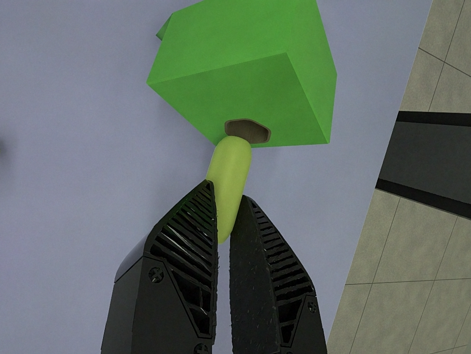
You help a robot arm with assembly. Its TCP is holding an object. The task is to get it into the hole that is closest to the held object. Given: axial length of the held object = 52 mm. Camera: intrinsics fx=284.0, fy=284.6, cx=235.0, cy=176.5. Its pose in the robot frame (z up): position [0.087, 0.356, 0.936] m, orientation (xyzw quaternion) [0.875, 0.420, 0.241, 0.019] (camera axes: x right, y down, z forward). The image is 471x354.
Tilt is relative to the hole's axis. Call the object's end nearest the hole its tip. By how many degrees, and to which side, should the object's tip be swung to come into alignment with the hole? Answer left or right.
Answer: 3 degrees, left
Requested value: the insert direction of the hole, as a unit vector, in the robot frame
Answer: [-0.41, 0.80, -0.43]
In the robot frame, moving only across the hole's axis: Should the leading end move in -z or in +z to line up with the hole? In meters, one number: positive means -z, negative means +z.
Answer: -0.003
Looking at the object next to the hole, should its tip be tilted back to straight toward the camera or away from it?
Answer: Its tip should be tilted back away from the camera.
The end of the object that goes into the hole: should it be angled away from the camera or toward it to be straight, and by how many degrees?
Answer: Away from the camera, 6°
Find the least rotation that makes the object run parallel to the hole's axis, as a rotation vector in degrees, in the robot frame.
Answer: [-6, -3, 0]
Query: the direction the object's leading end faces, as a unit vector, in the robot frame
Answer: [-0.43, 0.84, -0.32]
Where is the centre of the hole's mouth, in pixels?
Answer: (247, 132)
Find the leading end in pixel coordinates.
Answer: (237, 141)
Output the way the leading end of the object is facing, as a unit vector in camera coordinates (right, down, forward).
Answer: [0.27, -0.93, 0.24]
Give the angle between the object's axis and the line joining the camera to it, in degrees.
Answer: 69
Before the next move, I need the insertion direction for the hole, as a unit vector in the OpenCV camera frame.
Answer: [0.21, -0.92, 0.33]
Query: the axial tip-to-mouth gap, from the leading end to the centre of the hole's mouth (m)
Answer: 0.005
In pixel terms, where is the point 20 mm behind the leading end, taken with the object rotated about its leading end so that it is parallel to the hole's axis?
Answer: (229, 176)
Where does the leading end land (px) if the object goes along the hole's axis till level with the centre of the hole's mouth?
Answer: (239, 132)
